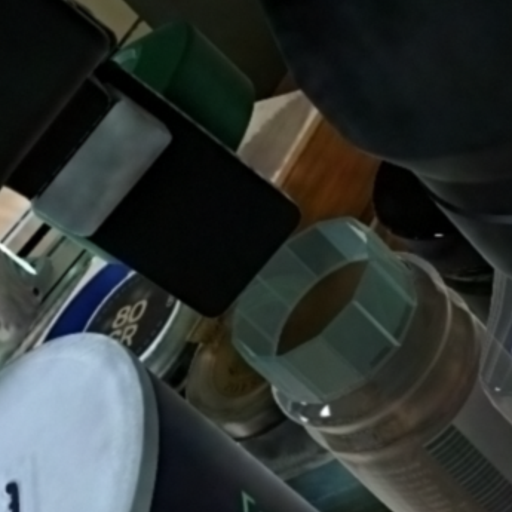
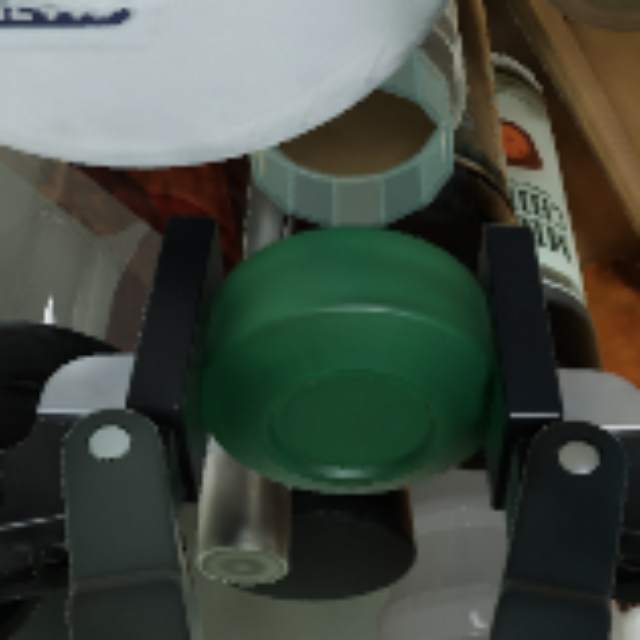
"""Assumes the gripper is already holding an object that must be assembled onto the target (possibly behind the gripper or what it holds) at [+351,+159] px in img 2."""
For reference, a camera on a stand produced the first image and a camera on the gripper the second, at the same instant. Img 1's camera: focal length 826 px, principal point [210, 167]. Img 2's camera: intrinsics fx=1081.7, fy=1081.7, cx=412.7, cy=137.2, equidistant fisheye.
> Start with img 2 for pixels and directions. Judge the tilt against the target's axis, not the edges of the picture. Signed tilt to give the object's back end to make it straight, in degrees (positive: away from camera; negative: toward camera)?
+5°
